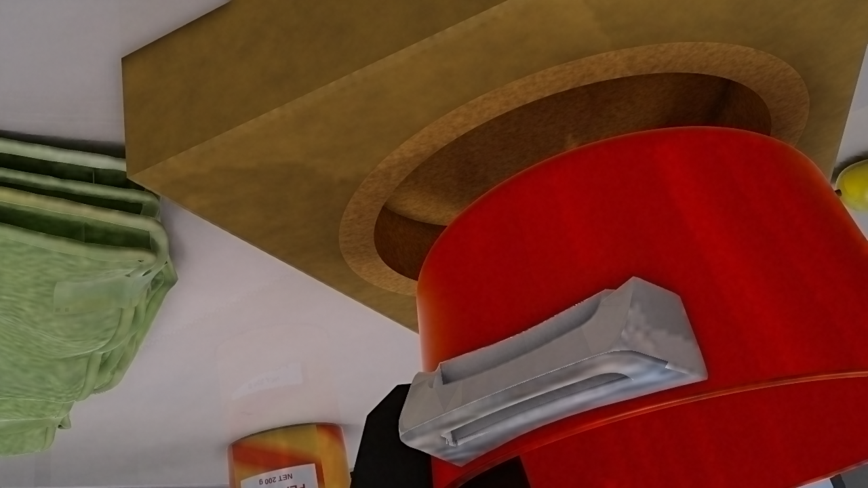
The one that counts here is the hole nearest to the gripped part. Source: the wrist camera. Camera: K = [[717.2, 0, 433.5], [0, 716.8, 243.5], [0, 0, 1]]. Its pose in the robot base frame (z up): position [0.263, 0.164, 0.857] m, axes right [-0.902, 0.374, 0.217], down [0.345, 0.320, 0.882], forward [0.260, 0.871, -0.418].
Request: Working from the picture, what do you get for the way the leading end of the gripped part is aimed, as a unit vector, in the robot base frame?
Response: [-0.02, 0.13, -0.99]
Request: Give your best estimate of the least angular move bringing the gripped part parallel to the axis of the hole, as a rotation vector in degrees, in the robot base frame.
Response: [-8, -1, 0]
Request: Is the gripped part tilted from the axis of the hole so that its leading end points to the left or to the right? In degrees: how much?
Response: 1.4 deg right
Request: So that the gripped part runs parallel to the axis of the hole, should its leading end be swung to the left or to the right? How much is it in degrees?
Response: 1.4 deg left
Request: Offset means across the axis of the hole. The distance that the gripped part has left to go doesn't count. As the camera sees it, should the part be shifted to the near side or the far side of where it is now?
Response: the far side
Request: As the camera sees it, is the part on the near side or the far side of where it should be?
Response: the near side
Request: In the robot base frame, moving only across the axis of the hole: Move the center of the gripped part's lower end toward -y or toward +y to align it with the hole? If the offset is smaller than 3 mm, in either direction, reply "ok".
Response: ok
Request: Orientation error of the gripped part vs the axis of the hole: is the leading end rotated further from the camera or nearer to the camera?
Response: Further
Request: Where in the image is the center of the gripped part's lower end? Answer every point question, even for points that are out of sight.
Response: [608, 245]
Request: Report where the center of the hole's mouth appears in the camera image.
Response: [568, 204]
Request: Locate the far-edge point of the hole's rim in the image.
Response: [593, 266]
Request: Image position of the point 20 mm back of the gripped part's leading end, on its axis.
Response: [637, 333]
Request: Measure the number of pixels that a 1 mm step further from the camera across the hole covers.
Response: 2.0
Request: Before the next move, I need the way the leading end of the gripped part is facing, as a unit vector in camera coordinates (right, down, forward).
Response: [-0.15, -0.84, 0.52]
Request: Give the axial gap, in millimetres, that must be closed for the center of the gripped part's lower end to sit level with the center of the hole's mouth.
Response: 12.1 mm
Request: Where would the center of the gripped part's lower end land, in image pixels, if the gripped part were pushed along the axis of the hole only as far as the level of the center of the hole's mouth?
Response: [589, 194]
